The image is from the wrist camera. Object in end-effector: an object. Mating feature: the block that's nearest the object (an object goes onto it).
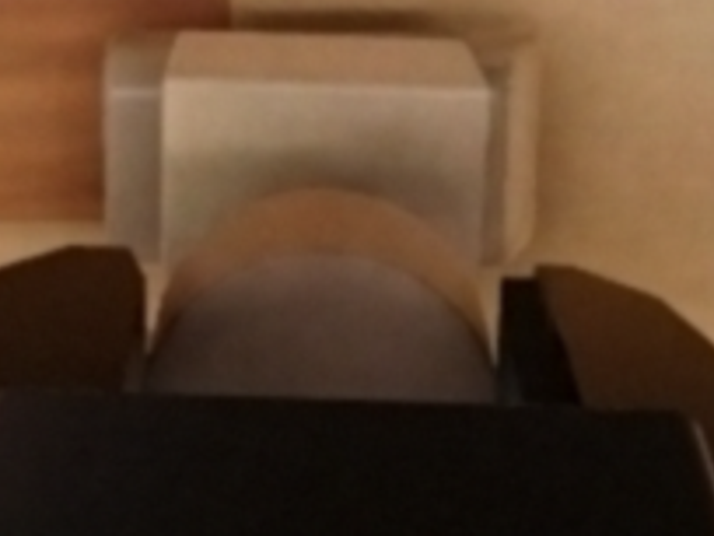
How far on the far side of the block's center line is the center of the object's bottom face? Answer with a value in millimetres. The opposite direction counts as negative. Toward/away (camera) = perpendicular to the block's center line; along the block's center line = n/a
2.2

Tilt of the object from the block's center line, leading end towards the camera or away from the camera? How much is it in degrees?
away, 2.1°
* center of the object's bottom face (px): x=320, y=343
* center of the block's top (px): x=321, y=238
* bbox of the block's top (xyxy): [157, 75, 493, 394]
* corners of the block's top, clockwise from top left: x=160, y=75, x=493, y=87, x=475, y=394, x=157, y=381
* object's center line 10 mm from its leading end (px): x=320, y=396
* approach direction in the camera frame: [0.03, -0.28, 0.96]
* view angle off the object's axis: 23.1°
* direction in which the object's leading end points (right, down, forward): [0.01, -0.24, 0.97]
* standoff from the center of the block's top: 17.5 mm
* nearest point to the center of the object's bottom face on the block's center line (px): x=316, y=319
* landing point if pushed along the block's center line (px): x=324, y=260
